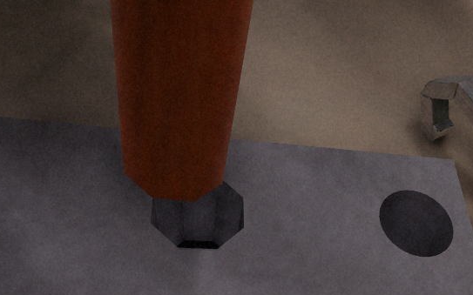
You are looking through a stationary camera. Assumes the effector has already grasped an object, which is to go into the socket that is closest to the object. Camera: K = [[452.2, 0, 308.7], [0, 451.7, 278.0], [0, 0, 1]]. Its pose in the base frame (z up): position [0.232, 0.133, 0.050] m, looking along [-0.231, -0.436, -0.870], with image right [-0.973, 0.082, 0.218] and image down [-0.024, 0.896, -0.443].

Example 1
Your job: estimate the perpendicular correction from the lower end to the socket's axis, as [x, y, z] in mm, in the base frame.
[-3.7, -3.0, 0.0]
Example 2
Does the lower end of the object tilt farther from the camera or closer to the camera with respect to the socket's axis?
closer
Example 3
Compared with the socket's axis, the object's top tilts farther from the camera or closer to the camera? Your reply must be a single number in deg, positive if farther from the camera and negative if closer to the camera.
5
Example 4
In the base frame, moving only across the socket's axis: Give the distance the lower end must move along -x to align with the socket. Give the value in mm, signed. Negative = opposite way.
3.7
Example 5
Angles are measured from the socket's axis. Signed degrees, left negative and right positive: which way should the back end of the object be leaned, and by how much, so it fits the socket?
-4°
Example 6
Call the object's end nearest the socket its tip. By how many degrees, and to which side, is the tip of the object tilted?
4° to the left
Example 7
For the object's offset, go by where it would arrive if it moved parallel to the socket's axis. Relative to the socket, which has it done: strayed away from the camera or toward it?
toward
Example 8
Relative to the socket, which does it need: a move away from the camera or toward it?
away
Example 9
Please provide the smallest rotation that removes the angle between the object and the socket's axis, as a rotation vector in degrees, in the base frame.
[-5, 4, 0]
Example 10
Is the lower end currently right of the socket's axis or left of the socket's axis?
left
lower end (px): x=175, y=165
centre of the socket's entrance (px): x=198, y=209
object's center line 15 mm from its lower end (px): x=179, y=86
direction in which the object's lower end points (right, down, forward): [-0.27, 0.52, 0.81]
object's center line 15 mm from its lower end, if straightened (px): x=170, y=92
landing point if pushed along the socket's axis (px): x=178, y=221
